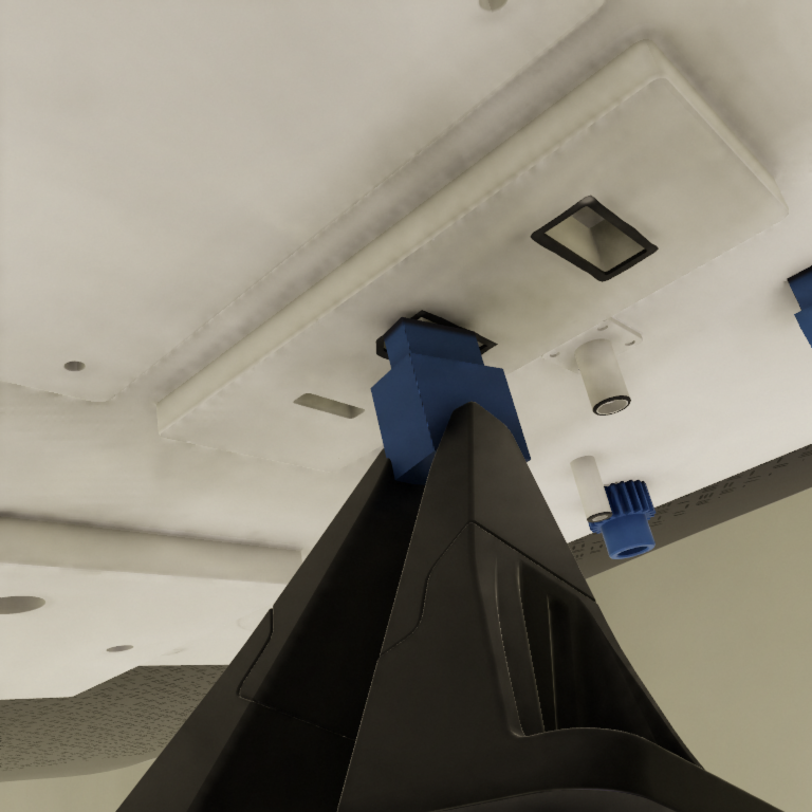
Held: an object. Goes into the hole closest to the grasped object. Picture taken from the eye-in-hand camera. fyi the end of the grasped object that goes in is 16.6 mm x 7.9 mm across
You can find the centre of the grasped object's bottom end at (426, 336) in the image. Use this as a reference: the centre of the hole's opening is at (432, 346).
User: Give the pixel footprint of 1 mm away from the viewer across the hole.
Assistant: 2.6

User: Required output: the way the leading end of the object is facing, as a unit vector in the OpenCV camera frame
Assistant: [-0.22, -0.87, 0.44]

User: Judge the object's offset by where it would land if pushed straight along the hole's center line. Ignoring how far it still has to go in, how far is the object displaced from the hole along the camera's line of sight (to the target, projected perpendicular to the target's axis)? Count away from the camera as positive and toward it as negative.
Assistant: -7.9 mm

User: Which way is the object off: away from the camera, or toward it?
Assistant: toward

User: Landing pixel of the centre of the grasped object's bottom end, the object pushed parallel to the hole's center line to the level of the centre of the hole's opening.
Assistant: (424, 326)

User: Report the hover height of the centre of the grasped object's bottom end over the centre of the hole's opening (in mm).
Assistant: 2.0

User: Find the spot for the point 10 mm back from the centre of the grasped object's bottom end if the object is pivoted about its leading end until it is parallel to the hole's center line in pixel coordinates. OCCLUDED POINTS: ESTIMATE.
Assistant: (438, 384)

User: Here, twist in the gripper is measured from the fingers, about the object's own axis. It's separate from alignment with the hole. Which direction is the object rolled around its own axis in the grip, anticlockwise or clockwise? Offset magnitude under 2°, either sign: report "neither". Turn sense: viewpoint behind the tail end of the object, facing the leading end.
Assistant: Anticlockwise

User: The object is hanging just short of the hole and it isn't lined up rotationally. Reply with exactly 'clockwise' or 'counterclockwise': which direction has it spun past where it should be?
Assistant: counterclockwise

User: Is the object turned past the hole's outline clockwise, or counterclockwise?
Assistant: counterclockwise

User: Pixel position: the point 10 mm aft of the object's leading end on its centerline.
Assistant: (439, 384)
